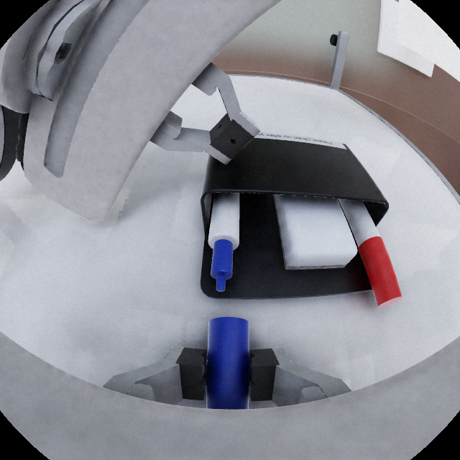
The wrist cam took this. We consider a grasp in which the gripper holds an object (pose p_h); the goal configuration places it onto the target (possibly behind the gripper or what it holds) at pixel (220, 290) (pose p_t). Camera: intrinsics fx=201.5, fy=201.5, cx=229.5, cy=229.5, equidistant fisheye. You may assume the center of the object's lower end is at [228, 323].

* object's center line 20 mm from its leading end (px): [228, 364]
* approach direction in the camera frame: [0.02, -0.79, 0.62]
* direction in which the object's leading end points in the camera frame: [0.01, -0.70, 0.71]

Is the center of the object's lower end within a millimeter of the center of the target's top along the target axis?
no
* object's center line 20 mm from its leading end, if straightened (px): [227, 365]

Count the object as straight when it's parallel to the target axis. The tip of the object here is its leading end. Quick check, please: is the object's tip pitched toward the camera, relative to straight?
No

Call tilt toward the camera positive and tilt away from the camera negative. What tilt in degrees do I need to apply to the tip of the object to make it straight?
+7.3°

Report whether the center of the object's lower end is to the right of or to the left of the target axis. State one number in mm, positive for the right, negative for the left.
+4.6

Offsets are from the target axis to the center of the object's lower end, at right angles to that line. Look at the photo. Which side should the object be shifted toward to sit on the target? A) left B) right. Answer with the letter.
A
